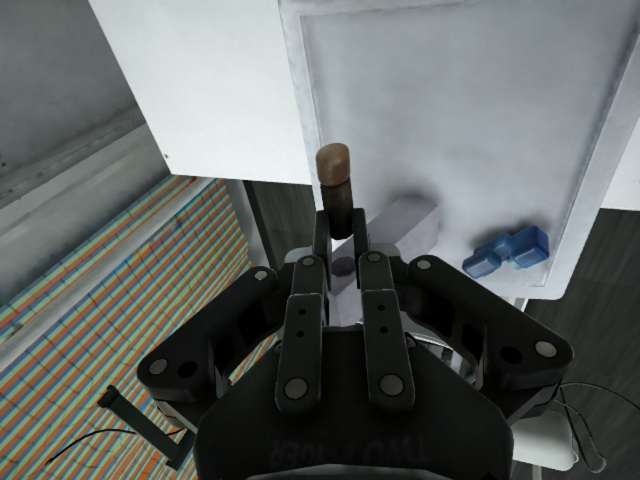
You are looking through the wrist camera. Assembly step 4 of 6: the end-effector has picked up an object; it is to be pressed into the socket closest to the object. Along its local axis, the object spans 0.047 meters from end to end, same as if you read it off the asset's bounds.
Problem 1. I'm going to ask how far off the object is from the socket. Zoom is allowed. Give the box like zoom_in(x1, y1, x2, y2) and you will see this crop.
zoom_in(250, 90, 450, 290)
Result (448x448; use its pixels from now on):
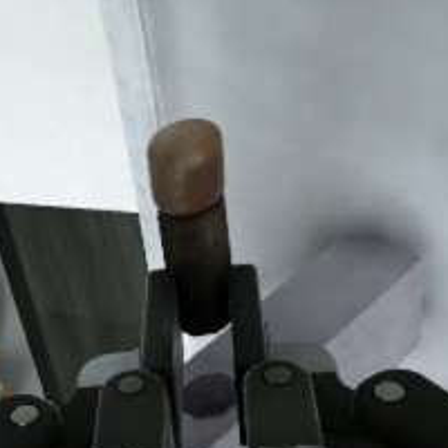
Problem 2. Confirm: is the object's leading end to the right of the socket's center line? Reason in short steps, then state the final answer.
Leading end at (206, 320), socket at (209, 395)
Gap along the axis ≈ 22.0 mm
Pushed straight in, it lands at (217, 389)
Its miss has a component of 9.1 px to the right
Scale that way ≈ 4.05 px/mm
Offset = 9.1 / 4.05 = 2.2 mm
=> Yes
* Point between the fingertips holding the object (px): (204, 303)
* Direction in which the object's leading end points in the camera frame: [0.15, 0.76, 0.63]
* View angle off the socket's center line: 46°
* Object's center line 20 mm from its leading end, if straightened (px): (194, 248)
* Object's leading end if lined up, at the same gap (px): (197, 326)
